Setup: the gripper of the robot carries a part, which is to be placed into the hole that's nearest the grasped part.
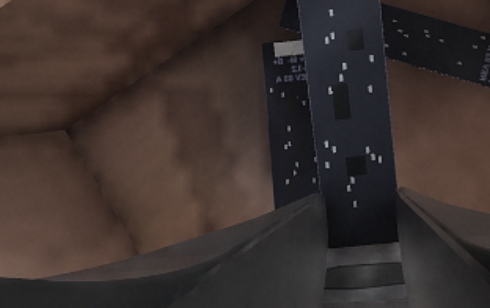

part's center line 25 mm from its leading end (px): (355, 153)
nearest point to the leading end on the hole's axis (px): (368, 269)

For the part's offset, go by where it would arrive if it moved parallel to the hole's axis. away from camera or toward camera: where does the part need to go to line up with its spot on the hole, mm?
toward camera, 9 mm

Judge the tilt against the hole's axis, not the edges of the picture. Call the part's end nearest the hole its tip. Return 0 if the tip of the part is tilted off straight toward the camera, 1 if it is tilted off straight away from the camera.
0

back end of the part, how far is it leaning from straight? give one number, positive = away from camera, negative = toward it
+5°

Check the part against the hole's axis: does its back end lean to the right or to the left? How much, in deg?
1° left
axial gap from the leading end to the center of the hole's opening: 2 mm
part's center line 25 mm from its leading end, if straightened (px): (357, 157)
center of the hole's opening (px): (368, 275)
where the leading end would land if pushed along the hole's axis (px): (365, 250)
